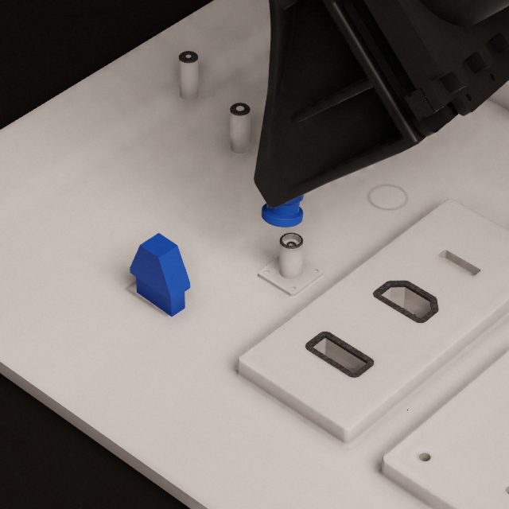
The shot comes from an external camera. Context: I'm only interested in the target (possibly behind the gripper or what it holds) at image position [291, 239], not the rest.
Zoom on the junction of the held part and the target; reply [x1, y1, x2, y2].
[230, 170, 340, 280]
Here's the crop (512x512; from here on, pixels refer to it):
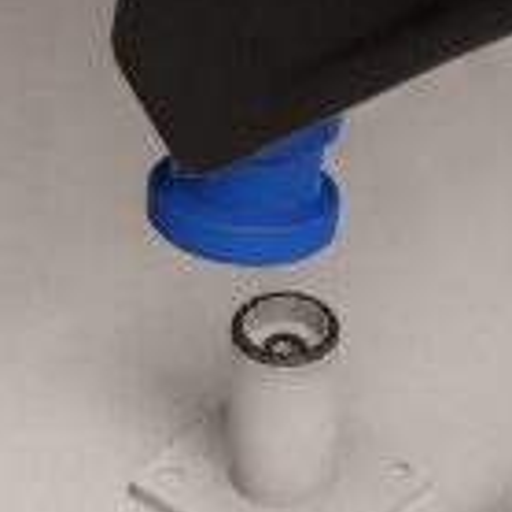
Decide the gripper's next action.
Tilt the held part's top 5 deg left and 13 deg to the near side, pivoting on its lower end. Shift the held part 3.5 mm right and 4.0 mm to the far side. Then guide it straight on.
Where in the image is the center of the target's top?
[285, 324]
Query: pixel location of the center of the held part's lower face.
[240, 222]
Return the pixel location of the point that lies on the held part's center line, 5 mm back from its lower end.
[247, 163]
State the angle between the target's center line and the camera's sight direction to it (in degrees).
49
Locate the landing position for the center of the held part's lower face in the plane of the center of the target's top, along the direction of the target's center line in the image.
[238, 358]
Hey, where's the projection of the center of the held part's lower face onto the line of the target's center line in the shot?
[288, 189]
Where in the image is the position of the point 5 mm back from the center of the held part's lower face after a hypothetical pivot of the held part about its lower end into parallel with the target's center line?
[241, 171]
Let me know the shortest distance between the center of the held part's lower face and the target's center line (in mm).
5.3
